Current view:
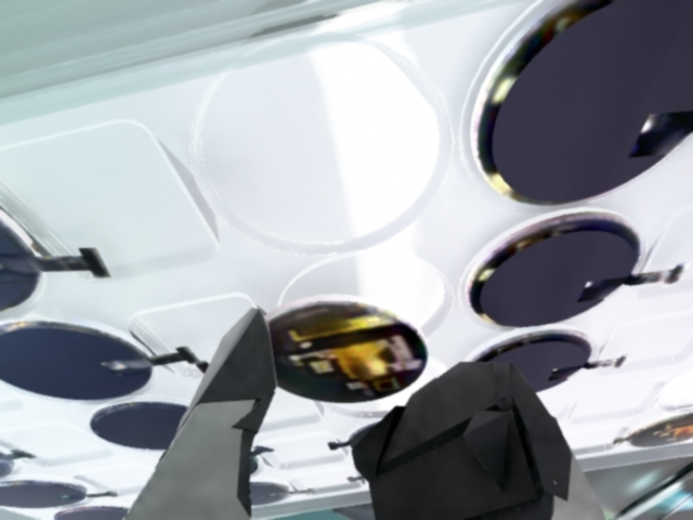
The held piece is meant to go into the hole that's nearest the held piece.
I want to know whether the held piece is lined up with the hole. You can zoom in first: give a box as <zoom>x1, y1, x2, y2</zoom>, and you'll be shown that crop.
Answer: <zoom>90, 130, 480, 520</zoom>
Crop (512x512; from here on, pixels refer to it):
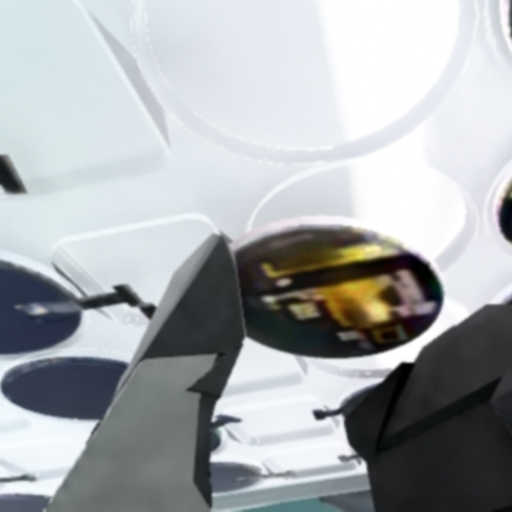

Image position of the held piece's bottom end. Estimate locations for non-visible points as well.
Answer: [327, 289]

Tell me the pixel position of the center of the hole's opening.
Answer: [361, 242]

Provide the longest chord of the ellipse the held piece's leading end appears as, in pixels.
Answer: 230 px

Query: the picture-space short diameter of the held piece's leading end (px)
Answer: 132 px

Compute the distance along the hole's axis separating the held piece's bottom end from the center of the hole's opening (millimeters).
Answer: 11.4 mm

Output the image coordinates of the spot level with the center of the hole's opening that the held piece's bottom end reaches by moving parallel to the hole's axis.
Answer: [323, 243]

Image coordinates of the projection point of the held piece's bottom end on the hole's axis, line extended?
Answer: [367, 288]

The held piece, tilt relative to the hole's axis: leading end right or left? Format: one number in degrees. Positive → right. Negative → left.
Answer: +7

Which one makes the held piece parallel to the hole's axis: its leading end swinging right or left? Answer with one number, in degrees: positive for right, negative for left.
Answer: -7

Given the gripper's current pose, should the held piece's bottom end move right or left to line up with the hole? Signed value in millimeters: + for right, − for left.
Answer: +8.0

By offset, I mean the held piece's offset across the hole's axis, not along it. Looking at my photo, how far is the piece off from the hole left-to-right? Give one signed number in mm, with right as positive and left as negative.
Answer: -8.0 mm

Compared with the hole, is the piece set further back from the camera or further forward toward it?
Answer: Further forward

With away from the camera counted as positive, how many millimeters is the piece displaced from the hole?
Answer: -1.3 mm

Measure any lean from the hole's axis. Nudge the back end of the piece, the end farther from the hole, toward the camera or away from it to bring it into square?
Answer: Away from it
